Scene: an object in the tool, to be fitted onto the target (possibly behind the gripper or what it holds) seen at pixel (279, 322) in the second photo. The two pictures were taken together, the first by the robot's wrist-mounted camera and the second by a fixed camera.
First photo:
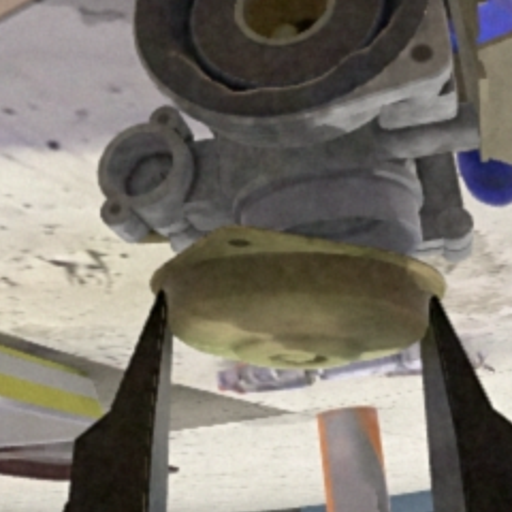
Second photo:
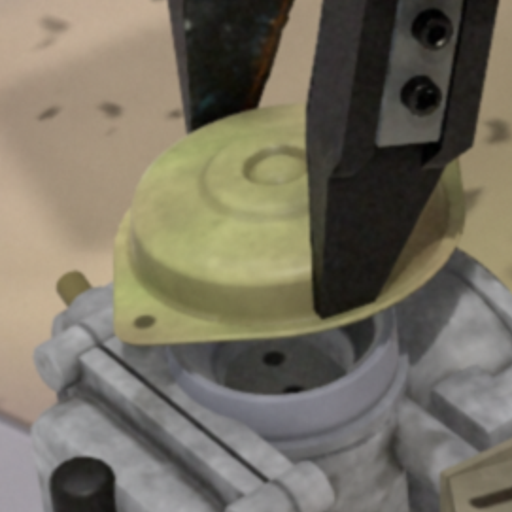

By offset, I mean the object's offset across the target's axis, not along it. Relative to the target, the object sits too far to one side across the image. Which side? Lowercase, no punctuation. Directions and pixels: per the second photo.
right

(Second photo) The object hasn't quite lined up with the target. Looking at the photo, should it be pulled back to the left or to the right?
It should be pulled back to the left.

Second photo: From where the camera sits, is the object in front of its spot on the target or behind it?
behind

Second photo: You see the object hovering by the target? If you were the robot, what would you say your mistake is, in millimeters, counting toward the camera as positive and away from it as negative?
-9 mm

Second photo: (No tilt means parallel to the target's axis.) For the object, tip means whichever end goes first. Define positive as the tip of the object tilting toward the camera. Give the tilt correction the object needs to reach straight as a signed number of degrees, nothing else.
-4.4

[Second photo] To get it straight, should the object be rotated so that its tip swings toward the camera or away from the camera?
Away from the camera

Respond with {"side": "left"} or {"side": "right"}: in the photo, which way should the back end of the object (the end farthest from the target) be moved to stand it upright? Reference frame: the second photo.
{"side": "right"}
